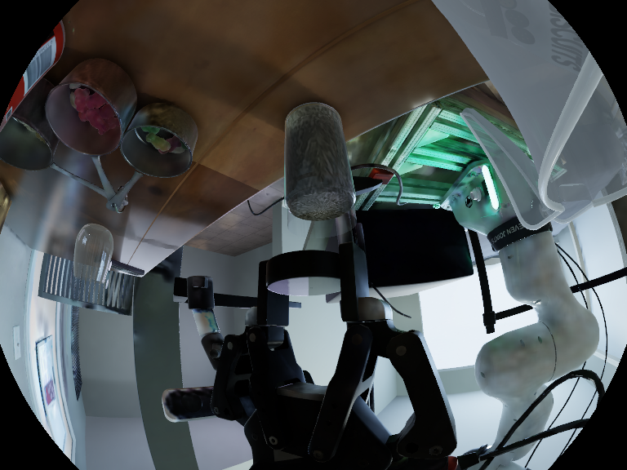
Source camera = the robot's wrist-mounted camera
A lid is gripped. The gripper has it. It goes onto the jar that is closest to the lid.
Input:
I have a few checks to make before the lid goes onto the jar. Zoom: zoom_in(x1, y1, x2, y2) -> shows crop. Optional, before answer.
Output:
zoom_in(210, 190, 390, 370)
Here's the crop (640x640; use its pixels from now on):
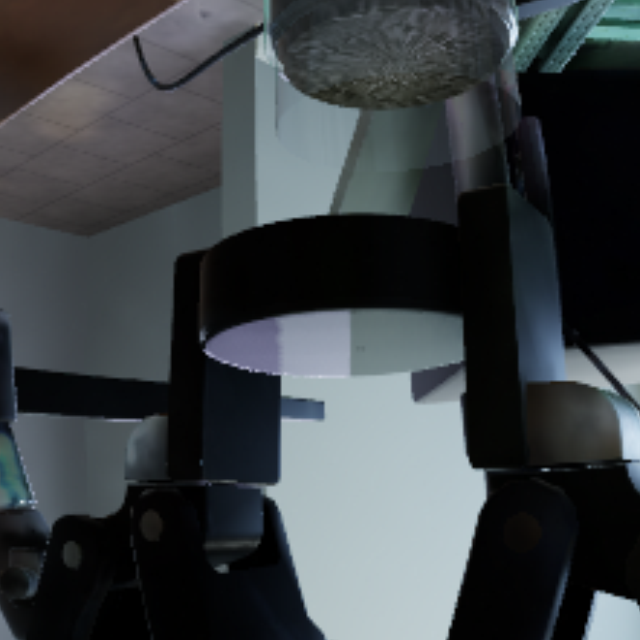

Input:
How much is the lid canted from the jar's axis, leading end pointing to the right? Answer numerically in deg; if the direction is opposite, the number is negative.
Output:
1

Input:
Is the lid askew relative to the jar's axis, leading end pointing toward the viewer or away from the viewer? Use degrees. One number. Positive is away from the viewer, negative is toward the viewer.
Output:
6

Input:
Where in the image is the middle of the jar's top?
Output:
[394, 63]

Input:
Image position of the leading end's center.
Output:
[348, 269]

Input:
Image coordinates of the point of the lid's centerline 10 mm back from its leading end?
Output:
[350, 333]

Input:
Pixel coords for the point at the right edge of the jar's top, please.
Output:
[504, 56]

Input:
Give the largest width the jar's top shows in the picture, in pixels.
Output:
224 px

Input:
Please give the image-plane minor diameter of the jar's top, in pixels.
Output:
103 px

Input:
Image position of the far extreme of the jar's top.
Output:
[394, 109]

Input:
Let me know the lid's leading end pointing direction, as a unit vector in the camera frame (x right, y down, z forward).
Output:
[-0.04, -0.89, 0.45]

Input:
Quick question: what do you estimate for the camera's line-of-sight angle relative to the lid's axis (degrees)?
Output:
71°

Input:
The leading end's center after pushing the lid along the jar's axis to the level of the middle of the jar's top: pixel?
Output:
[337, 64]

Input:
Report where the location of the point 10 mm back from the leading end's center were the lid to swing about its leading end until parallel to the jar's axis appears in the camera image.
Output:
[352, 334]

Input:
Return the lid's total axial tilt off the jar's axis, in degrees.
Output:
6°
